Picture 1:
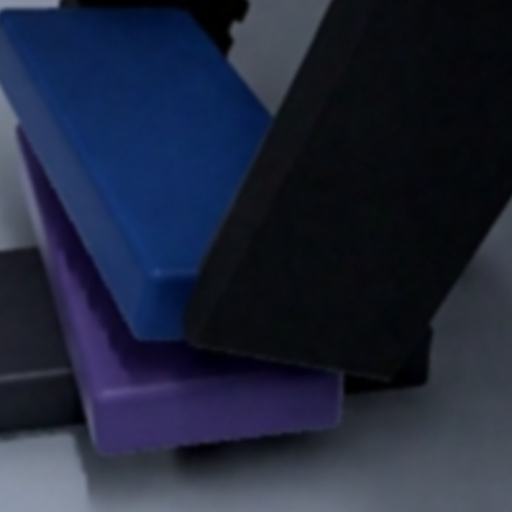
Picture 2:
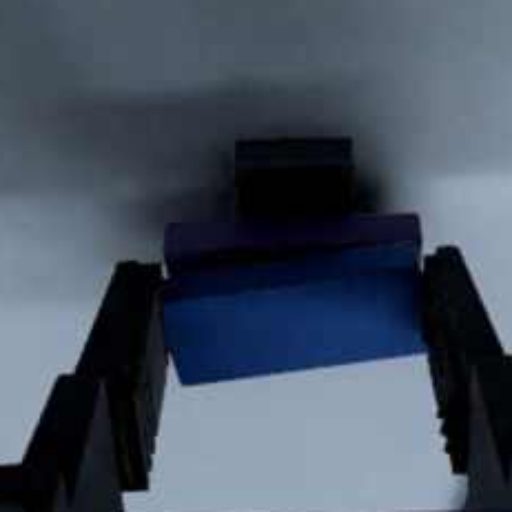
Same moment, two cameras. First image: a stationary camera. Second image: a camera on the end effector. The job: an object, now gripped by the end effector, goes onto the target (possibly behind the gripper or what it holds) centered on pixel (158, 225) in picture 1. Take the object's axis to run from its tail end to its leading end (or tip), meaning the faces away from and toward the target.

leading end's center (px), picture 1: [156, 185]
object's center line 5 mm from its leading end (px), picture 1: [168, 136]
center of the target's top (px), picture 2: [293, 282]
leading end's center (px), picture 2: [294, 302]
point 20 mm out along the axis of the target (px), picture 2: [296, 383]
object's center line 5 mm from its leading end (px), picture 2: [294, 322]
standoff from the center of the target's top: 4.2 mm
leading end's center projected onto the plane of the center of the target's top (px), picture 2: [293, 282]
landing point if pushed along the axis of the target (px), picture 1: [157, 224]
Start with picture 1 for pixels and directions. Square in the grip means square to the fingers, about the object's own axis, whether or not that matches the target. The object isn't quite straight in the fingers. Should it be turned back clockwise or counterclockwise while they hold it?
It should be turned back clockwise, 7 degrees.
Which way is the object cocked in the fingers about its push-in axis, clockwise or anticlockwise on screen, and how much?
anticlockwise, 7°
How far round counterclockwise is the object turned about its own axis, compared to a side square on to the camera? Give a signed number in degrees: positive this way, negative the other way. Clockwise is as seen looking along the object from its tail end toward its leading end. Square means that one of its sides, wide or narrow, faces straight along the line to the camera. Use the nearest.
27
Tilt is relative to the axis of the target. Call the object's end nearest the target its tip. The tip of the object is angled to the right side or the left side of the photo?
It is angled to the left side.
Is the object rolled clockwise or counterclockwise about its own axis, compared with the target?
counterclockwise
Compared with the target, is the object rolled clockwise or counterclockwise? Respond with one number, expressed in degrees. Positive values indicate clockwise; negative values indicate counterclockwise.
-8
